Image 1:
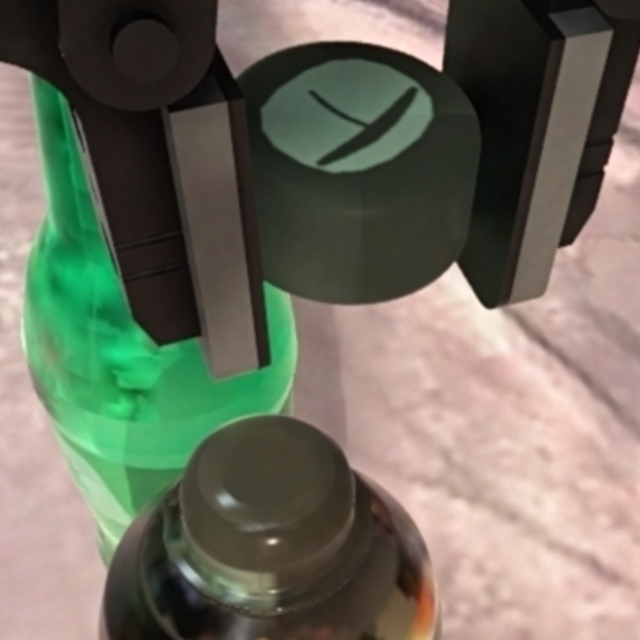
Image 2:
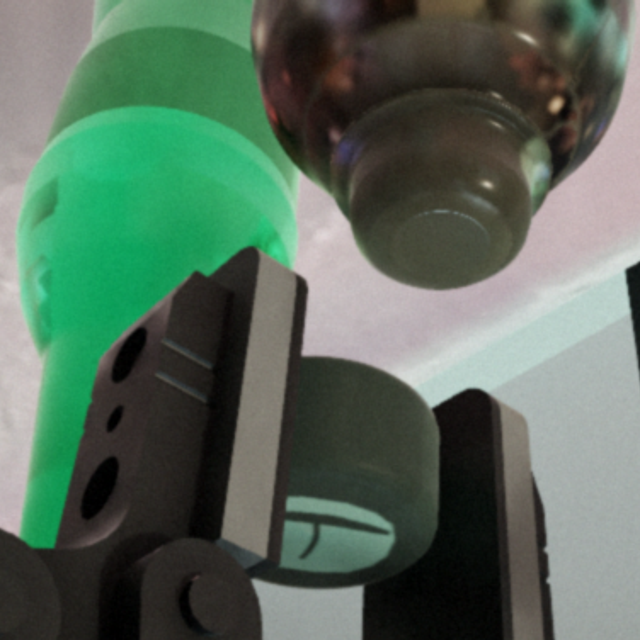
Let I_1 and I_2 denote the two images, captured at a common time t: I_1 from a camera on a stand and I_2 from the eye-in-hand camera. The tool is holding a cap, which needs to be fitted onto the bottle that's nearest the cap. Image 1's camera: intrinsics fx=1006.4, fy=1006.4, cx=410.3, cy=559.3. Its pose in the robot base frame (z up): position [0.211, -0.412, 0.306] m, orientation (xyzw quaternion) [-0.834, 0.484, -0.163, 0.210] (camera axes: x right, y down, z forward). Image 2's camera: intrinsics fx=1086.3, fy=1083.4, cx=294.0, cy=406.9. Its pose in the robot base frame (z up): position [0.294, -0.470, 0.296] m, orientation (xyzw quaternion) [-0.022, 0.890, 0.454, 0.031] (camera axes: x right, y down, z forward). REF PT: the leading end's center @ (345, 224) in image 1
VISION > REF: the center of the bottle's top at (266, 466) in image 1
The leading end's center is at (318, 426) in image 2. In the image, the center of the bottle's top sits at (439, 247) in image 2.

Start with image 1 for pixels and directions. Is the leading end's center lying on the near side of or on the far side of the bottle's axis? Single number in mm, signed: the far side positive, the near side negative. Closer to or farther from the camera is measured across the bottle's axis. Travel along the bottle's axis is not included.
10
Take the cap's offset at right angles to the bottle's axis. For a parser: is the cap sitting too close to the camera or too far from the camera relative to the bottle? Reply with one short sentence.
It is too far from the camera.
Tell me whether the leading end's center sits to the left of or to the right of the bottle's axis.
Right
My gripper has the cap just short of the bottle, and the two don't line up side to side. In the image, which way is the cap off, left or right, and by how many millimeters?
Right, 12 mm
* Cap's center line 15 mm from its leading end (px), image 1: (346, 116)
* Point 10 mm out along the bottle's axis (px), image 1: (262, 423)
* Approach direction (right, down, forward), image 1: [-0.07, 0.51, 0.86]
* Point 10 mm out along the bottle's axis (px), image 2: (439, 299)
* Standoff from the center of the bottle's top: 35 mm
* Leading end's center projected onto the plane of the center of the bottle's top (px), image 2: (334, 220)
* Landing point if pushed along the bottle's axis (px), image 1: (342, 408)
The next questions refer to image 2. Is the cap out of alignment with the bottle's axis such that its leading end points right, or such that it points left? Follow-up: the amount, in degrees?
Left, 1 deg
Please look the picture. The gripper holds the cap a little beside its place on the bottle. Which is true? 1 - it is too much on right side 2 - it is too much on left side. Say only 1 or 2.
2
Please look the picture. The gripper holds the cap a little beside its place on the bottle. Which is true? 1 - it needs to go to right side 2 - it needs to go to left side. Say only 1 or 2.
1
